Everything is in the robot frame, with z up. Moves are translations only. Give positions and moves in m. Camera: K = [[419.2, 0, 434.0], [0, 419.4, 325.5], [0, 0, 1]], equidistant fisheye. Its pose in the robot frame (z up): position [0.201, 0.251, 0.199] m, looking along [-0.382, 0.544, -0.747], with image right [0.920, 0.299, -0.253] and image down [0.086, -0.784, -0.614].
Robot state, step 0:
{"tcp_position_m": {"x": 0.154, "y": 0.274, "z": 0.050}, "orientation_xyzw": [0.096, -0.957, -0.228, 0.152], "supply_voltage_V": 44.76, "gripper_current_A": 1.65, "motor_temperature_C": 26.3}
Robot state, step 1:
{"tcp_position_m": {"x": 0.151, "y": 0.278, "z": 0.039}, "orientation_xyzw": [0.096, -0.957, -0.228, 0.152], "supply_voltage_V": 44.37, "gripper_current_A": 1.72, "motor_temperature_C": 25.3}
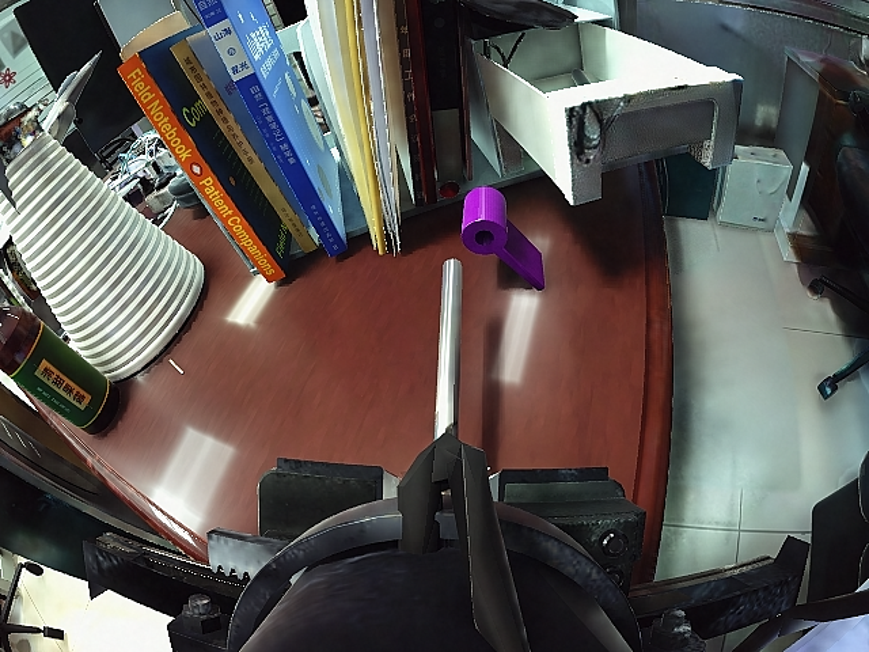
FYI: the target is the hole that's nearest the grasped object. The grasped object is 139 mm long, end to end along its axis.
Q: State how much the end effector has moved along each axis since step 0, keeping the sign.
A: {"x": -0.003, "y": 0.004, "z": -0.011}

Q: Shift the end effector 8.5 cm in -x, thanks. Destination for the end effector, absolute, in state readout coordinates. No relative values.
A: {"x": 0.066, "y": 0.278, "z": 0.039}

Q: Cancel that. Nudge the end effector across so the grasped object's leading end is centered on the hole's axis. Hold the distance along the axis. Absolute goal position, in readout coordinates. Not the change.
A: {"x": 0.166, "y": 0.281, "z": 0.035}
